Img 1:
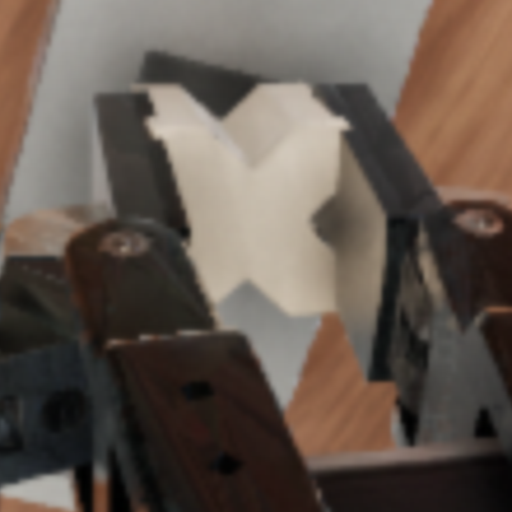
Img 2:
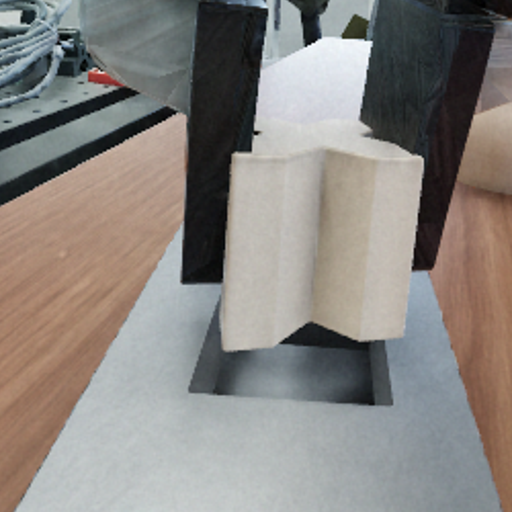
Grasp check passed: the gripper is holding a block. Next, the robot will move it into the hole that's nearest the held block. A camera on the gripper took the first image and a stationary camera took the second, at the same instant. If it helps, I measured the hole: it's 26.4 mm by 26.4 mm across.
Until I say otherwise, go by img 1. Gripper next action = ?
Tilt the block's back end 4.7 degrees left and 5.0 degrees away from the camera, pivoting on its leading end. Roll it 14.6 degrees clockwise, as seen from its back end. Then push it straight in.
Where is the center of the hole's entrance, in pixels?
(211, 159)
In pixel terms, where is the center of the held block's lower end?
(216, 170)
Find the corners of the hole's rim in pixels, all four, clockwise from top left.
(145, 48), (329, 94), (272, 263), (94, 222)
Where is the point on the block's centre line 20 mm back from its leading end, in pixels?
(242, 212)
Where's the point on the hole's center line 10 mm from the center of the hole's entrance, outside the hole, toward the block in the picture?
(218, 186)
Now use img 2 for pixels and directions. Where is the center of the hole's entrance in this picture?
(296, 327)
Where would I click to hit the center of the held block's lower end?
(299, 295)
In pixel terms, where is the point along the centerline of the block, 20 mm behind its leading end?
(309, 166)
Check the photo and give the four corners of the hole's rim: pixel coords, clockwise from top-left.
(228, 270), (376, 281), (394, 409), (186, 392)
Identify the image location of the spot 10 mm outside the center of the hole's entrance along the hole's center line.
(299, 270)
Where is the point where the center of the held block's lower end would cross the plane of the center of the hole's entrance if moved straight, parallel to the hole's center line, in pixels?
(297, 325)
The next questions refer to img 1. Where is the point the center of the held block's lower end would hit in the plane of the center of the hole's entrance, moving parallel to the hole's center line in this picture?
(212, 156)
